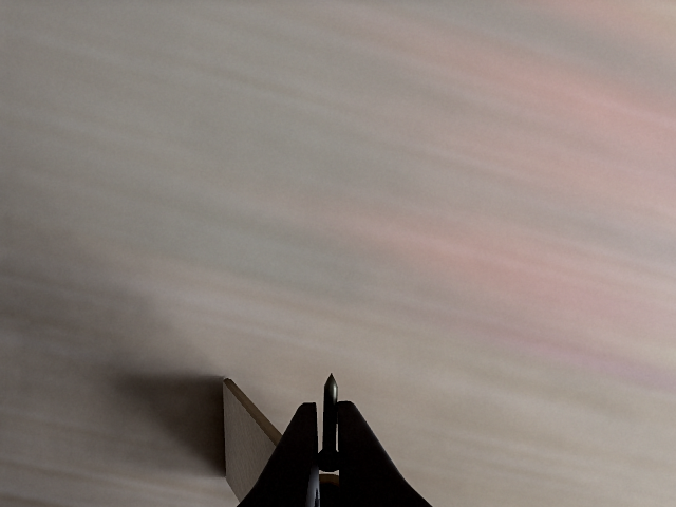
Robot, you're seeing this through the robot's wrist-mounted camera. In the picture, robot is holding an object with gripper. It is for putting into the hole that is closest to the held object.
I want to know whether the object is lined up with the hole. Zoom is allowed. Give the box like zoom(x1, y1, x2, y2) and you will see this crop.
zoom(230, 317, 420, 507)
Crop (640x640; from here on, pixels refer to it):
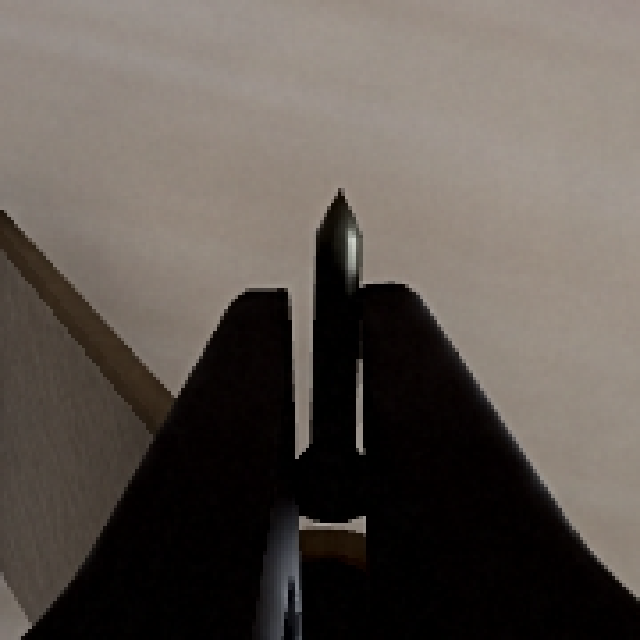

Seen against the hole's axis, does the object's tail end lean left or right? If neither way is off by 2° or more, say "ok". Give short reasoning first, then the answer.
Leading end at (331, 492)
20 mm back along its center line: (340, 187)
If it were straight, that would be at (337, 191)
The difference has a component of 3.0 px right
At about 17.3 px/mm, that's 3.0 / 17.3 = 0.2 mm
Its tail end leans asin(0.2 / 20) = 1° that way, so its leading end points left
Final answer: ok
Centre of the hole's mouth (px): (323, 595)
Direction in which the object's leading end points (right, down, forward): [-0.03, 0.97, 0.23]
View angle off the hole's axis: 51°
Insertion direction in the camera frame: [-0.02, 0.97, 0.25]
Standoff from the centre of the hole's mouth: 5.8 mm
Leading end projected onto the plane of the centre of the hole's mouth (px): (329, 574)
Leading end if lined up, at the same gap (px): (324, 513)
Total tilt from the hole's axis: 2°
